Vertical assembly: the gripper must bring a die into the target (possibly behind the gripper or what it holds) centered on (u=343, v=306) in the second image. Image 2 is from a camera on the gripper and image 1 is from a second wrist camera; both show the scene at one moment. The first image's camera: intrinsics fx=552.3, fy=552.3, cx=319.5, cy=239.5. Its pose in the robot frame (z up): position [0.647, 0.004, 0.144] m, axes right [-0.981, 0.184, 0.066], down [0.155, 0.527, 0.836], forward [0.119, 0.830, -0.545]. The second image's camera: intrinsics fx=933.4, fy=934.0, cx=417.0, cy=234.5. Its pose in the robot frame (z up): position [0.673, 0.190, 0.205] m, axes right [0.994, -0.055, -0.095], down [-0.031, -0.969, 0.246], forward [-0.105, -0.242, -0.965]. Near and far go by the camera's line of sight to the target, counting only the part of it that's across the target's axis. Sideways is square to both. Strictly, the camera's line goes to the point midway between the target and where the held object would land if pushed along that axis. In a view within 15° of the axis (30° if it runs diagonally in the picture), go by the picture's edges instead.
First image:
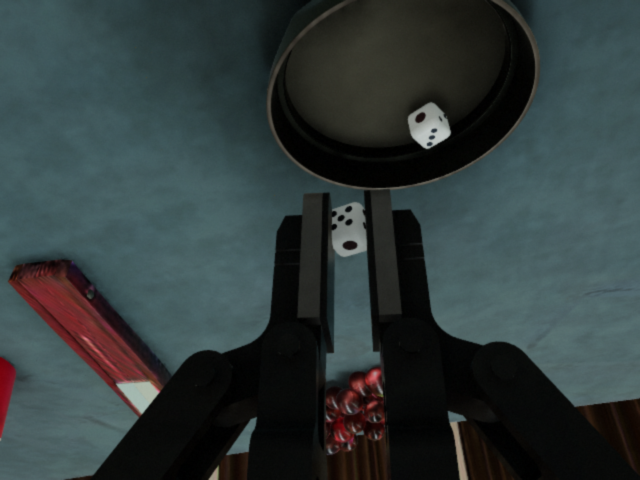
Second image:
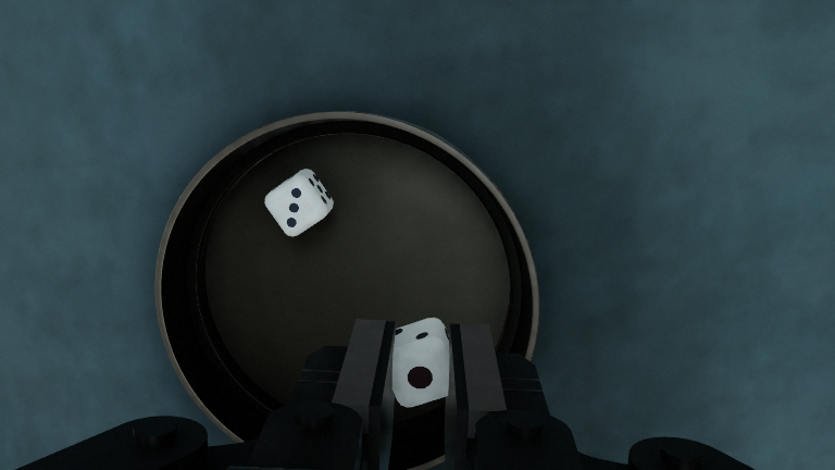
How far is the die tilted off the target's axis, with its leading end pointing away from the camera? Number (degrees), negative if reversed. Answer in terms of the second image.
-3.6
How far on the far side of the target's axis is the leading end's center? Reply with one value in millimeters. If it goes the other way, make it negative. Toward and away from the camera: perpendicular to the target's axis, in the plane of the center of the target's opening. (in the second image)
-12
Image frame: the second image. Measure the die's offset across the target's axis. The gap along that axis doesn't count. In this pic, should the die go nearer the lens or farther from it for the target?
Farther
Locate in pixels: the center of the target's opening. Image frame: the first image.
(401, 106)
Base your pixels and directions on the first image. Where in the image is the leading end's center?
(349, 214)
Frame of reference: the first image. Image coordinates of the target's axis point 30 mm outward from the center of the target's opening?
(416, 182)
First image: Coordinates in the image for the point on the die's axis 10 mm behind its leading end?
(349, 242)
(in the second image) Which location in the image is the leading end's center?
(421, 346)
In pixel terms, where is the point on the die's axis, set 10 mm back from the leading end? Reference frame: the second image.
(420, 374)
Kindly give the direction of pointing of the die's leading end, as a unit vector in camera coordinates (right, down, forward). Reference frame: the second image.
[0.02, -0.34, 0.94]
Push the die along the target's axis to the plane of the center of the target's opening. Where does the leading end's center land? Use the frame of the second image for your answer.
(436, 287)
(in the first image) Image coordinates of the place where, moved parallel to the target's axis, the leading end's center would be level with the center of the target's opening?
(339, 126)
